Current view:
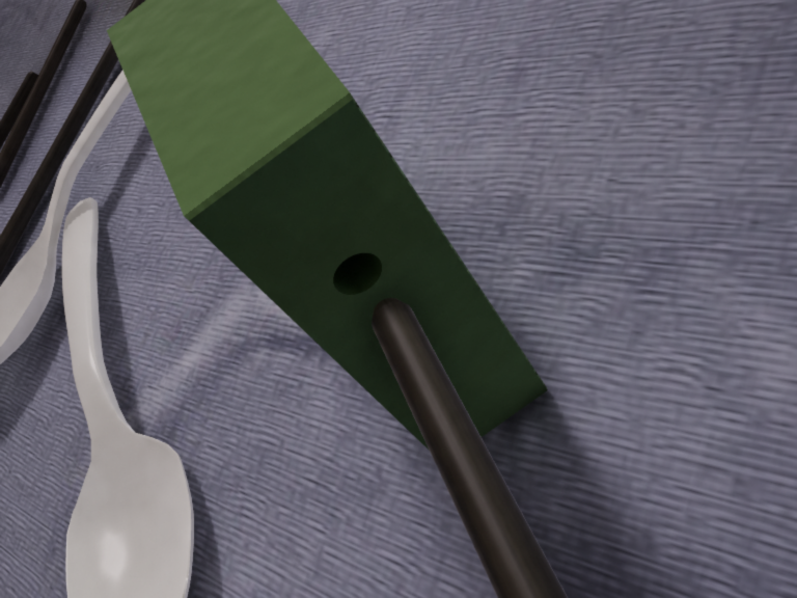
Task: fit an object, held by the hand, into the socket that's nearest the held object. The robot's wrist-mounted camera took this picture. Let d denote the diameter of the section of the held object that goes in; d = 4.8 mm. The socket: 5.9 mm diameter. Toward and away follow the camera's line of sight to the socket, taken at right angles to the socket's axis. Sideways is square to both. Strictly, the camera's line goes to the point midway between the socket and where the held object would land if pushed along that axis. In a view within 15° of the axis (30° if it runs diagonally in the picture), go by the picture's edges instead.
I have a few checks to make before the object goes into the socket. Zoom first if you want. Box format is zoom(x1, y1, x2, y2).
zoom(250, 148, 700, 598)
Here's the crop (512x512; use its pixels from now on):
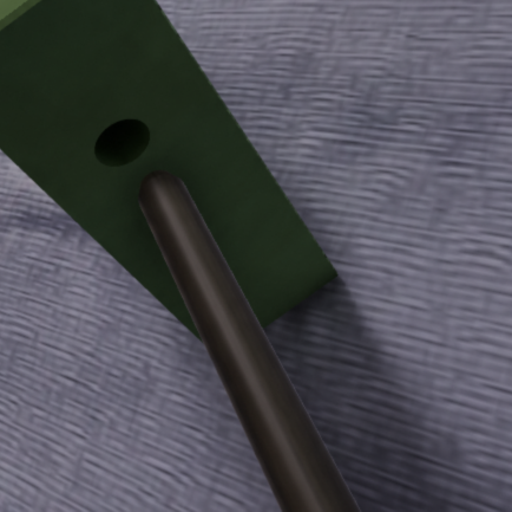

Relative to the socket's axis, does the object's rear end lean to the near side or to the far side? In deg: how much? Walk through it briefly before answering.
Leading end at (156, 183)
30 mm back along its center line: (297, 465)
If it were straight, that would be at (326, 454)
The difference has a component of 5.0 px to the near side
At about 5.9 px/mm, that's 5.0 / 5.9 = 0.8 mm
Its rear end leans asin(0.8 / 30) = 2° that way, so its leading end points to the far side
Answer: near side, 2°

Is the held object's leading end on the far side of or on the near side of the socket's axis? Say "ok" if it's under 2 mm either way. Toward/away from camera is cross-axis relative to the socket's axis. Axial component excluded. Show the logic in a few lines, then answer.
Leading end at (156, 183), socket at (122, 143)
Gap along the axis ≈ 9.1 mm
Pushed straight in, it lands at (119, 124)
Its miss has a component of 17.9 px to the near side
Scale that way ≈ 7.21 px/mm
Offset = 17.9 / 7.21 = 2.5 mm
Answer: near side

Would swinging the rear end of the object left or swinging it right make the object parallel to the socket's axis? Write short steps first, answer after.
Leading end at (156, 183)
30 mm back along its center line: (297, 465)
If it were straight, that would be at (326, 454)
The difference has a component of 29.7 px left
At about 14.35 px/mm, that's 29.7 / 14.35 = 2.1 mm
Its rear end leans asin(2.1 / 30) = 4° that way, so its leading end points right
Answer: right
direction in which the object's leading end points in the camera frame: [-0.34, -0.64, 0.69]
